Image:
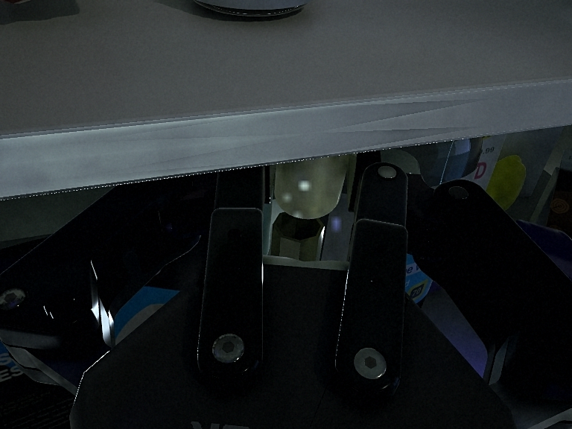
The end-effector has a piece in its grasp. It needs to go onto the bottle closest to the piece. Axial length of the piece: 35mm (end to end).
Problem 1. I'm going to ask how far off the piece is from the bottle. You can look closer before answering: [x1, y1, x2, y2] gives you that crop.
[200, 100, 360, 260]
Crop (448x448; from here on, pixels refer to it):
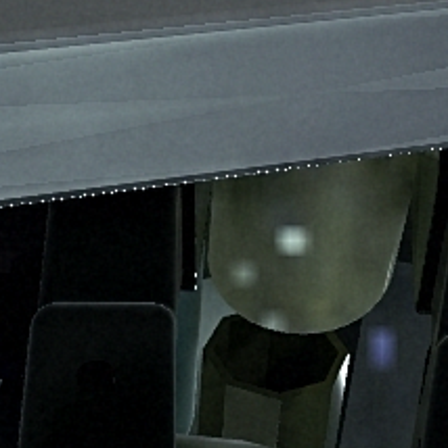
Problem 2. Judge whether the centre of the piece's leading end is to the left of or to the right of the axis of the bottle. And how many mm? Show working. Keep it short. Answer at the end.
Lower end at [300, 264], bottle at [276, 351]
Gap along the axis ≈ 16.0 mm
Pushed straight on, it lands at [289, 353]
Its miss has a component of 14.0 px to the right
Scale that way ≈ 7.05 px/mm
Offset = 14.0 / 7.05 = 2.0 mm
Answer: right, 2.0 mm
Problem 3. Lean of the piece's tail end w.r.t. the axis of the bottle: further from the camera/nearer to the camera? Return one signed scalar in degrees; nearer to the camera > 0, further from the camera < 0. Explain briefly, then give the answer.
Lower end at [300, 264]
10 mm back along its center line: [306, 215]
If it were straight, that would be at [306, 203]
The difference has a component of 10.4 px nearer to the camera
At about 4.36 px/mm, that's 10.4 / 4.36 = 2.4 mm
Its tail end leans asin(2.4 / 10) = 14° that way, so its lower end points further from the camera
Answer: 14
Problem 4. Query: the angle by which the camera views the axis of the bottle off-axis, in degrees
50°
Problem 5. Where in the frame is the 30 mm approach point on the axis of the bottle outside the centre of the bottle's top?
[294, 174]
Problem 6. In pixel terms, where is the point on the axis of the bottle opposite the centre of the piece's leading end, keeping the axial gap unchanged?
[285, 261]
